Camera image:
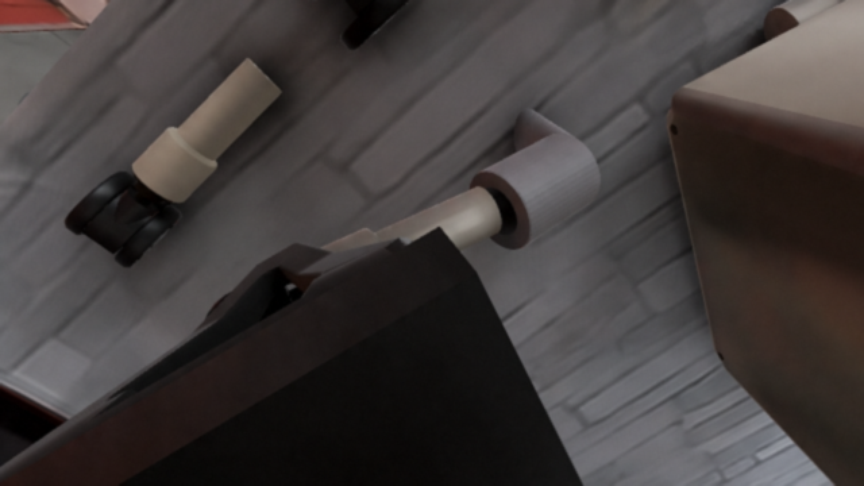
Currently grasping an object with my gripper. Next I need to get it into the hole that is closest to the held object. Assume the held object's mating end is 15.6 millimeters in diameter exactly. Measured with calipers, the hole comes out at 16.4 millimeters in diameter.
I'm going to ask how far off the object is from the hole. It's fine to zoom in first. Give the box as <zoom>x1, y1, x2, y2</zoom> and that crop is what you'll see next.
<zoom>420, 130, 560, 270</zoom>
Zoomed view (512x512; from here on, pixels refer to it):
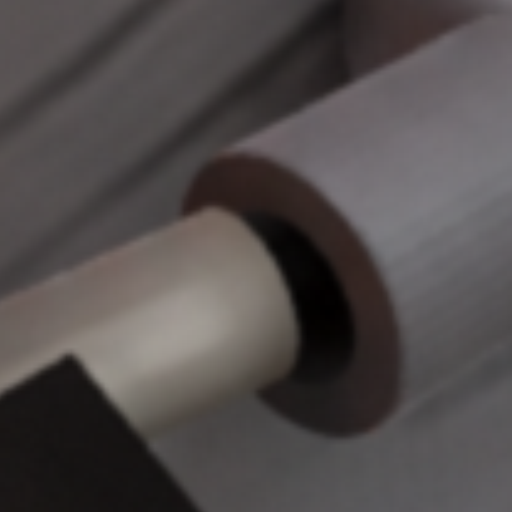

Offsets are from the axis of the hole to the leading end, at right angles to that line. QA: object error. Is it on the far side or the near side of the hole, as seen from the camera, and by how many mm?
Far side, 1.4 mm

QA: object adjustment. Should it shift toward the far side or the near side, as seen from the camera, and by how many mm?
Near side, 1.4 mm

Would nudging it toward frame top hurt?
Yes

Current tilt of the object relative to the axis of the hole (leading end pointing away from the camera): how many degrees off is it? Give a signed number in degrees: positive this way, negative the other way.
-10

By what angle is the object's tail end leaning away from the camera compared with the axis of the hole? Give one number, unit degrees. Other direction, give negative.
+10

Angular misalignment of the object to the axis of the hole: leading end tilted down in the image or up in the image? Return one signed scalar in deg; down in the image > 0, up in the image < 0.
+5

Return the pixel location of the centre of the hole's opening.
(284, 299)

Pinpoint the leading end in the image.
(249, 291)

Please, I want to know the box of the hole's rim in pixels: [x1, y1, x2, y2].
[218, 210, 355, 386]

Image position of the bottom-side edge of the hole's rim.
(333, 384)

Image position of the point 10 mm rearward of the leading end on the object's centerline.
(148, 338)

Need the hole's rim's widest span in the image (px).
193

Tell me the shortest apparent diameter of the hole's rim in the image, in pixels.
110

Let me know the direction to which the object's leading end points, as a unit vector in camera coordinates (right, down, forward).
[0.88, -0.41, 0.25]

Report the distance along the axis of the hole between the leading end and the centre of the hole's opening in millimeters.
1.7 mm

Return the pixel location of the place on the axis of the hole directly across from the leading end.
(269, 308)

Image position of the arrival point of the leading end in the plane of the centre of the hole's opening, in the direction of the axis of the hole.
(263, 283)

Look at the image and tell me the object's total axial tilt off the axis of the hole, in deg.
11
